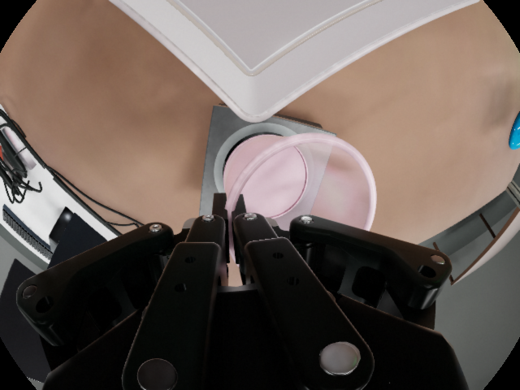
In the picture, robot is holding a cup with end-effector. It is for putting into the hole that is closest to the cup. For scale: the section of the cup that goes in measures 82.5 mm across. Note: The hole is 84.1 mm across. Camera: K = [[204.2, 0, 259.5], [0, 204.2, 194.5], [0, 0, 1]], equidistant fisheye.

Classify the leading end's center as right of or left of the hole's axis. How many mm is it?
right, 0.8 mm

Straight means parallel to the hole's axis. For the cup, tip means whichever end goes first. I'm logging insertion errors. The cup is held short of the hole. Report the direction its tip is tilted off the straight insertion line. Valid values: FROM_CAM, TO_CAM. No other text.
FROM_CAM

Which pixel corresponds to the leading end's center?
(266, 178)

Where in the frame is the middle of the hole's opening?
(265, 174)

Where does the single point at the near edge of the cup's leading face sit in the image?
(254, 136)

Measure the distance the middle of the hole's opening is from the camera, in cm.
20.3 cm

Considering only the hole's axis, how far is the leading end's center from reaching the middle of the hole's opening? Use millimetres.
Can't tell exactly from this far: probably 3 to 24 mm. A closer look would settle it.

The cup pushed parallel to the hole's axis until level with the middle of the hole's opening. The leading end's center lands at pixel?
(265, 174)

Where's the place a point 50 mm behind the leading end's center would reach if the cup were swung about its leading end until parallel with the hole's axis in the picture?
(273, 203)
